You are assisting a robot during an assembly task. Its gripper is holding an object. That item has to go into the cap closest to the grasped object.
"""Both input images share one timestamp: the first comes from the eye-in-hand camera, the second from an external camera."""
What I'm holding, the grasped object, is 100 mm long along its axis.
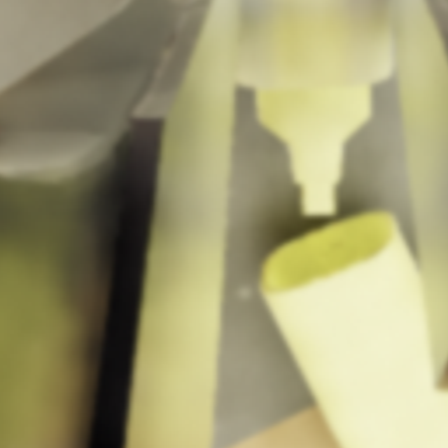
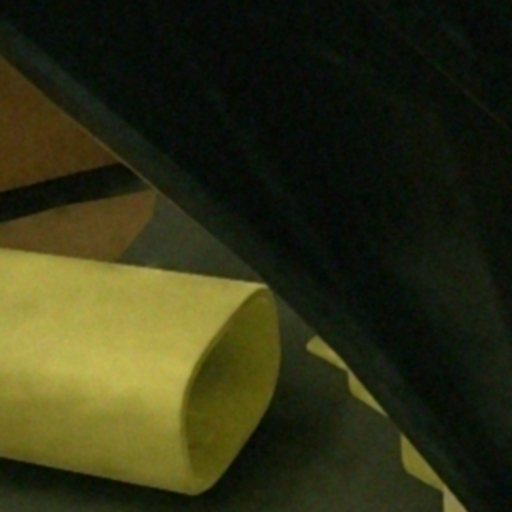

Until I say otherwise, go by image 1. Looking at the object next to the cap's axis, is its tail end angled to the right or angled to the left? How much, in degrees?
right, 21°
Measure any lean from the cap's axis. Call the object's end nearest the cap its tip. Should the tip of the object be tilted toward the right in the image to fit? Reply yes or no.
yes
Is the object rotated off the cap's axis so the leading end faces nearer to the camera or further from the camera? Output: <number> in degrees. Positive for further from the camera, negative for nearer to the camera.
5
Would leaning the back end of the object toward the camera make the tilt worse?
Yes
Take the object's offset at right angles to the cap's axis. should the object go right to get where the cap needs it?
no
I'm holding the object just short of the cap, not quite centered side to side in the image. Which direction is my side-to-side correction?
Leftward.
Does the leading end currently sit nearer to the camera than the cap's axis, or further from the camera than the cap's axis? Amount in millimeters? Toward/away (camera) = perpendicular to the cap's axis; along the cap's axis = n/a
nearer, 11 mm
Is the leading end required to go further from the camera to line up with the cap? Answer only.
yes
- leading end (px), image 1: [318, 212]
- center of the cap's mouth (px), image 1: [326, 250]
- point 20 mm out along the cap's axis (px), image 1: [275, 145]
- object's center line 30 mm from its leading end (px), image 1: [309, 23]
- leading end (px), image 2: [324, 336]
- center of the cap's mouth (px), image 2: [233, 386]
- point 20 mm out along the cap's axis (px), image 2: [425, 418]
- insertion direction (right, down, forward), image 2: [-0.95, -0.14, 0.28]
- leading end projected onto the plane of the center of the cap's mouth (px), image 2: [207, 318]
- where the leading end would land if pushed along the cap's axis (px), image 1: [350, 277]
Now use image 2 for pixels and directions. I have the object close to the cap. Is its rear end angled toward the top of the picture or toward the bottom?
Bottom
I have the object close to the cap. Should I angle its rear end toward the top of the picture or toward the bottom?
Top
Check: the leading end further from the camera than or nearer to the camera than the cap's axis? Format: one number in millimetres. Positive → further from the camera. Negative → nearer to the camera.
-9
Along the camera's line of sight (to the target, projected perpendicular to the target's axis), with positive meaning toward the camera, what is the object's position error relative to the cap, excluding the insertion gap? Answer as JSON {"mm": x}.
{"mm": 9}
